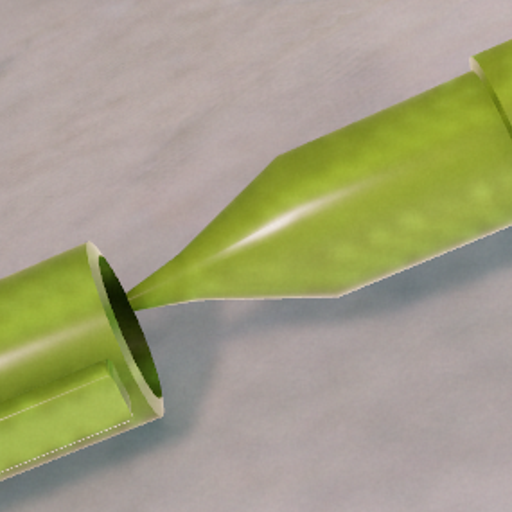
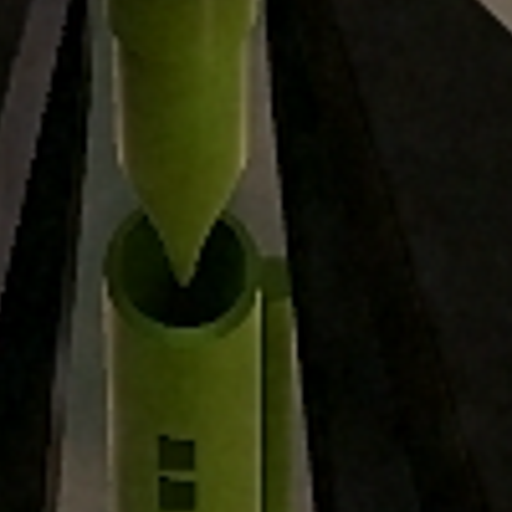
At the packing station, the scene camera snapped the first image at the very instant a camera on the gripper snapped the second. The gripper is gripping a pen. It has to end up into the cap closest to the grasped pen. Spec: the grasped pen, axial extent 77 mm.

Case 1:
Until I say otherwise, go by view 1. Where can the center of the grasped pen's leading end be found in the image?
[130, 301]

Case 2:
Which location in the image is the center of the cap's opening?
[129, 326]

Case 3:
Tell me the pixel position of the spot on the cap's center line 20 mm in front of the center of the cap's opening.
[366, 228]

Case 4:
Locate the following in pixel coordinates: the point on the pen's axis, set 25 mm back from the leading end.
[431, 173]

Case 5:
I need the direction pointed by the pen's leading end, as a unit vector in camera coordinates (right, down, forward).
[-0.89, 0.39, 0.25]

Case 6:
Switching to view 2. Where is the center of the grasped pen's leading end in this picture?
[183, 276]

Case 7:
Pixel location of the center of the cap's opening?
[182, 263]

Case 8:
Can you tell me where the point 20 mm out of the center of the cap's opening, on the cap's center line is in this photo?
[179, 91]

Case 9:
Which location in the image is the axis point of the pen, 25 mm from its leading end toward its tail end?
[180, 57]

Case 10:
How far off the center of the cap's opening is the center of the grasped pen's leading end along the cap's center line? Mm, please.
0.9 mm

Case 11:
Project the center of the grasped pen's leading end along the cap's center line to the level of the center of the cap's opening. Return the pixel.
[183, 284]

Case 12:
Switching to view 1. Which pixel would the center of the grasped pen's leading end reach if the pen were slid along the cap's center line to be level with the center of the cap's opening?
[119, 306]

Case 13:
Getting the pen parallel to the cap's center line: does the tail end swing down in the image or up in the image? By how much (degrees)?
0°

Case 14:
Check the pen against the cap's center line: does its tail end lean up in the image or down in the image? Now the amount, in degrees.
0°

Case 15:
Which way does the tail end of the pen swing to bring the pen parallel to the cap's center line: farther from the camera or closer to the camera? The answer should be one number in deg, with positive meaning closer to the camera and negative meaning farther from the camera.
0

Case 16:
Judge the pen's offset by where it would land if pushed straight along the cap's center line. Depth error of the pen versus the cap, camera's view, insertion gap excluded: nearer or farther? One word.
nearer

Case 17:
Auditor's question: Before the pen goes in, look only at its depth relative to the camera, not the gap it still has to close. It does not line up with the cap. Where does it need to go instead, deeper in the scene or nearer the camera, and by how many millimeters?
Deeper in the scene, 1.0 mm
